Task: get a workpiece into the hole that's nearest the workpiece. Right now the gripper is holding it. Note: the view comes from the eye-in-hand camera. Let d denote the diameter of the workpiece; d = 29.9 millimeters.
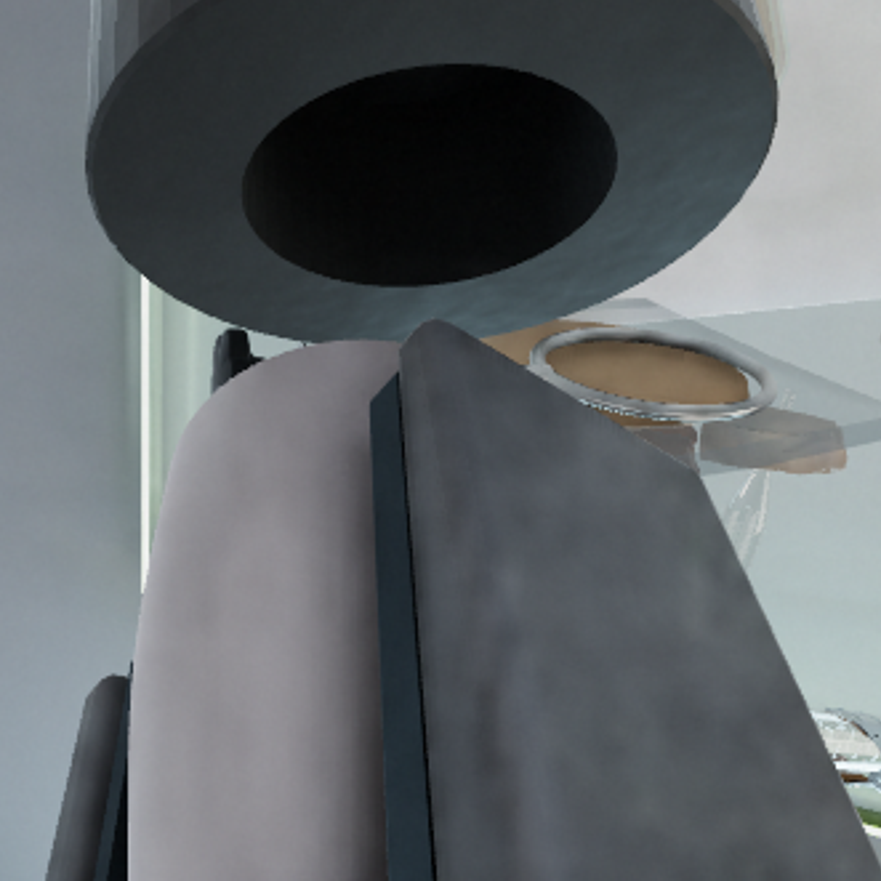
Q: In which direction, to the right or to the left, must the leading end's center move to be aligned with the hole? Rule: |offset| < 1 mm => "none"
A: Right

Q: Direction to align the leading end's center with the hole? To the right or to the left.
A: Right

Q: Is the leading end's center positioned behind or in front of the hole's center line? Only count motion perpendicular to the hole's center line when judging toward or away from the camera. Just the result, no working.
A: Behind
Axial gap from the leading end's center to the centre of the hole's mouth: 25.0 mm
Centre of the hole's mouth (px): [427, 190]
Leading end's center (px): [360, 499]
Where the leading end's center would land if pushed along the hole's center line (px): [339, 227]
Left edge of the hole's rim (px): [243, 209]
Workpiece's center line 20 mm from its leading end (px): [363, 702]

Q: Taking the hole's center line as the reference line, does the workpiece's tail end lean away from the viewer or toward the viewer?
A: Toward

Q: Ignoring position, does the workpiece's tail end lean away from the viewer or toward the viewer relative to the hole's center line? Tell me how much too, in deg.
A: 29° toward
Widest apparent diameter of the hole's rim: 379 px
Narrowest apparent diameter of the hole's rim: 218 px
